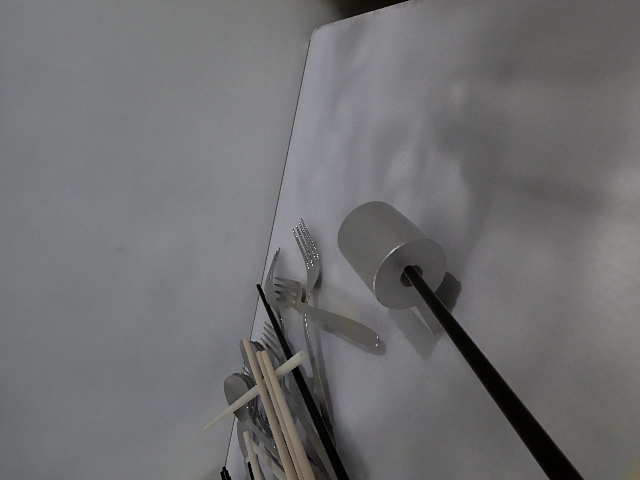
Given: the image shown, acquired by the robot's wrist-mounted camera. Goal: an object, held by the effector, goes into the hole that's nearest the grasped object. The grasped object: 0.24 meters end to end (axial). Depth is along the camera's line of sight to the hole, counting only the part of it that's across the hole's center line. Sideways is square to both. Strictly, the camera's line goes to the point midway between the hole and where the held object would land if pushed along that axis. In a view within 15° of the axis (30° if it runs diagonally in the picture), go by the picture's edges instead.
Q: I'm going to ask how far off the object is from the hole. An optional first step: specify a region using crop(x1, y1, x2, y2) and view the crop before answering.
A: crop(360, 210, 470, 320)
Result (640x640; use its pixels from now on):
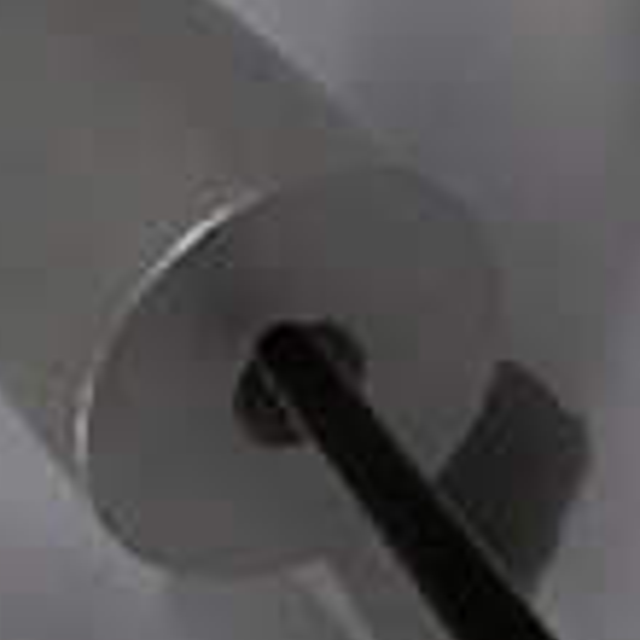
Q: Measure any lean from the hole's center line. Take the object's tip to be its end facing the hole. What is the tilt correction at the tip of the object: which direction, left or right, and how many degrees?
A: Left, 5°
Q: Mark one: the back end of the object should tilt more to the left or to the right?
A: right
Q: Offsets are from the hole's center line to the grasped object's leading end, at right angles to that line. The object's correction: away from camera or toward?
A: Away from the camera.
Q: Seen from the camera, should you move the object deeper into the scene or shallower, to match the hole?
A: Deeper
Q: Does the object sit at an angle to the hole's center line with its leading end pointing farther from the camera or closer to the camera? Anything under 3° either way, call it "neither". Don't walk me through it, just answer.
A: Farther
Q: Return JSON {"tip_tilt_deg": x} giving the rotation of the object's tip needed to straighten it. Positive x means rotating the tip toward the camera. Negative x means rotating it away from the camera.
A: {"tip_tilt_deg": 7}
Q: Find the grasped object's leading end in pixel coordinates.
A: [279, 344]
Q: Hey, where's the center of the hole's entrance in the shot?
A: [300, 385]
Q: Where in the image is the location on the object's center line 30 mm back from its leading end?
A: [464, 589]
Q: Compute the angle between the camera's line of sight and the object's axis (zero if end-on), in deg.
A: 38°
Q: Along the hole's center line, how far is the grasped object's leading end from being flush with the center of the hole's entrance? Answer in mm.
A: 2.7 mm
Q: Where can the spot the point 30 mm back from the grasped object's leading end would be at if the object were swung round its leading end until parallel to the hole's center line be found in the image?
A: [526, 593]
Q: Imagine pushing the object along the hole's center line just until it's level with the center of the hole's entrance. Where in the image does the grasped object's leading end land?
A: [260, 325]
